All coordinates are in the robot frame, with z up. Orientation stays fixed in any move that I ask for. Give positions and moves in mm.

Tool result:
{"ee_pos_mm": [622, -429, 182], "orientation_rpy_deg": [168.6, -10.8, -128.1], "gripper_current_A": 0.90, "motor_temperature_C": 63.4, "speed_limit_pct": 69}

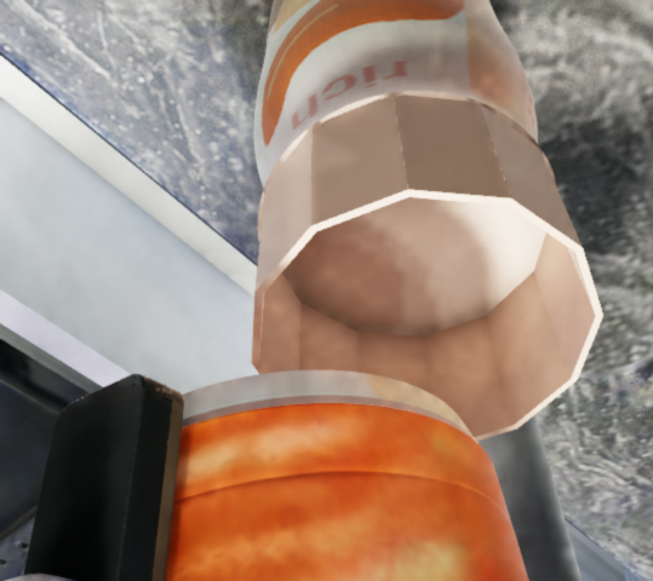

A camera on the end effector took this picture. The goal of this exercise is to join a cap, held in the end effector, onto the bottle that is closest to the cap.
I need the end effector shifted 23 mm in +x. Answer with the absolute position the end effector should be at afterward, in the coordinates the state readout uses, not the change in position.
[645, -429, 182]

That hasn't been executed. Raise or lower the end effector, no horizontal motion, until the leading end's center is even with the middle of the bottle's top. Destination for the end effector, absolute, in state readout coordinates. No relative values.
[622, -429, 162]
